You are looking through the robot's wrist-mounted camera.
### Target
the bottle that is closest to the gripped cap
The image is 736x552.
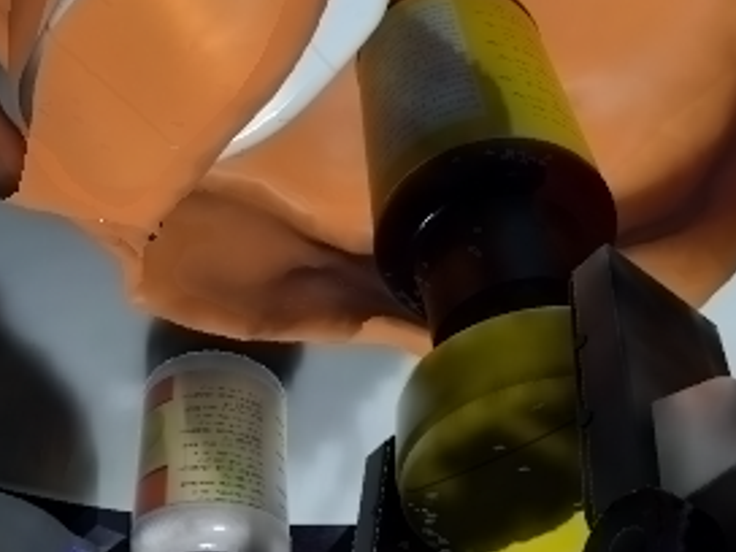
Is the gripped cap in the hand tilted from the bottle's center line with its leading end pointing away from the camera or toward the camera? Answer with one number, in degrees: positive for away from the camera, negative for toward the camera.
+3
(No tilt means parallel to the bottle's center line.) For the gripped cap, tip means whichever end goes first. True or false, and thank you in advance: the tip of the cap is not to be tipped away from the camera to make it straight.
True
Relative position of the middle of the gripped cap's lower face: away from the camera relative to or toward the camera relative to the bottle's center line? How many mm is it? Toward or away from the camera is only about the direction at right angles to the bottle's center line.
Toward, 22 mm
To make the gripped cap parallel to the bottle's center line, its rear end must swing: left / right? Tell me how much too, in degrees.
Right, 2°
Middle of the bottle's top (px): (522, 340)
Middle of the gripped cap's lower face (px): (539, 408)
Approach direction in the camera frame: [-0.16, -0.78, 0.61]
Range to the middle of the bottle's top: 15.1 cm
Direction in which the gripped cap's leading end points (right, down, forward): [-0.10, -0.75, 0.65]
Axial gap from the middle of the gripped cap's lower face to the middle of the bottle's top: 30 mm
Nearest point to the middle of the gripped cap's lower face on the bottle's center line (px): (557, 482)
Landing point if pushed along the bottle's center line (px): (501, 258)
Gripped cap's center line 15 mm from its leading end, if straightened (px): (562, 502)
